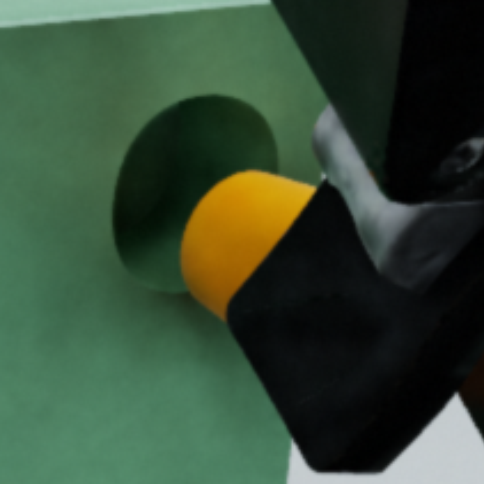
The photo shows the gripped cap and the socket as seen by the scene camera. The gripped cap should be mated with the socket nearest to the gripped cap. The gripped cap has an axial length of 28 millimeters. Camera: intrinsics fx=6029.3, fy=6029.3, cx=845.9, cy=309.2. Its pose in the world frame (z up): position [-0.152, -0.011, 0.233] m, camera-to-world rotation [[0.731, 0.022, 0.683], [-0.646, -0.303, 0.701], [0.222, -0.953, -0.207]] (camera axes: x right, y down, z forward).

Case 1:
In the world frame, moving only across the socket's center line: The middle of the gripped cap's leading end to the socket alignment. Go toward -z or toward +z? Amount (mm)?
4 mm +z
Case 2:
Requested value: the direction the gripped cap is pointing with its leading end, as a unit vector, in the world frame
[-0.06, 1.00, 0.02]
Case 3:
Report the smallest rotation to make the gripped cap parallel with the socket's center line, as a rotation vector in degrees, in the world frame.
[-1, 0, -1]
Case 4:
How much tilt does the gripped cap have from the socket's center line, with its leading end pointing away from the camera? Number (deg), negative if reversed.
-1
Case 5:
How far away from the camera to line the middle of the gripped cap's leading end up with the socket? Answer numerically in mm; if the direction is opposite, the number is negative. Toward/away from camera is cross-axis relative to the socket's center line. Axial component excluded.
-6
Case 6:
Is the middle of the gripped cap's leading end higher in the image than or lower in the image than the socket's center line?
Lower
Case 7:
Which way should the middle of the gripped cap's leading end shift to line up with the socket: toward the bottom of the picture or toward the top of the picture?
Up
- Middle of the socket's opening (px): [196, 193]
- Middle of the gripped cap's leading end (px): [236, 239]
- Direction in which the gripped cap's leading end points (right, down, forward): [-0.69, -0.32, 0.65]
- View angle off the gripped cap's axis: 44 deg
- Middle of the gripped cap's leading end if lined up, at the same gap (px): [209, 200]
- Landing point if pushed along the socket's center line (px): [222, 232]
